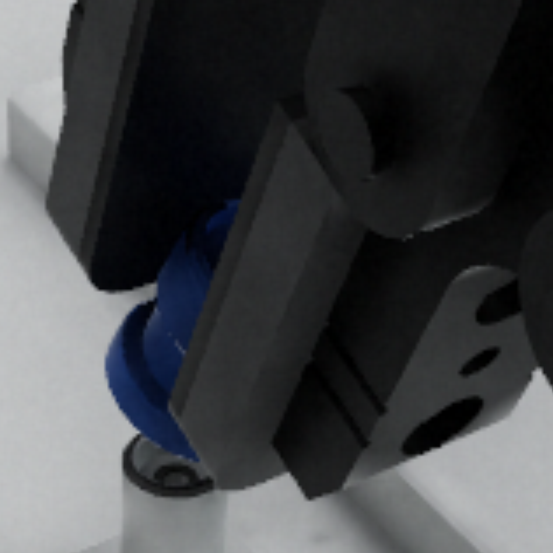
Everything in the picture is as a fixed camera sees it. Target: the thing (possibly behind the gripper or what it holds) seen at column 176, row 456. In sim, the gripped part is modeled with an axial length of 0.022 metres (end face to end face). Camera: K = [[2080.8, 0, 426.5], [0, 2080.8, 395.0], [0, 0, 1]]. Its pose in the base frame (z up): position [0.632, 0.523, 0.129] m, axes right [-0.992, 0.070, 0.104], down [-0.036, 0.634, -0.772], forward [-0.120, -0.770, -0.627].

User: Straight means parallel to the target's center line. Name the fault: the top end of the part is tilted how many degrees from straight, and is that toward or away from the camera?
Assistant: 10 degrees toward the camera
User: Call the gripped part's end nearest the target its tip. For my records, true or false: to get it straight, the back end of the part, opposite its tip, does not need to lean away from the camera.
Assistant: False
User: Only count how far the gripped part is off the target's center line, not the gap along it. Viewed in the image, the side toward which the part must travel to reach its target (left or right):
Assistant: Left
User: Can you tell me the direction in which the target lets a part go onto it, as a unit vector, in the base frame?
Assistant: [0.00, 0.00, -1.00]
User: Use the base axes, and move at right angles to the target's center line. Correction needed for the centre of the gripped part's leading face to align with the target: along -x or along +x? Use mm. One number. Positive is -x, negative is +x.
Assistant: -1
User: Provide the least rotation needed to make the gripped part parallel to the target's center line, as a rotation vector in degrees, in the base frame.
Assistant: [9, 21, 0]
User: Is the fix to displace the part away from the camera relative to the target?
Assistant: No
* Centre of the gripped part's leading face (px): (191, 391)
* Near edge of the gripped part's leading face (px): (182, 463)
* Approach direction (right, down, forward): [-0.10, 0.77, 0.63]
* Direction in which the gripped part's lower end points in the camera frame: [-0.47, 0.60, 0.65]
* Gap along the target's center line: 4 mm
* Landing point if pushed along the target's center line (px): (189, 431)
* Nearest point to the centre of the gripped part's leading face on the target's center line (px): (178, 415)
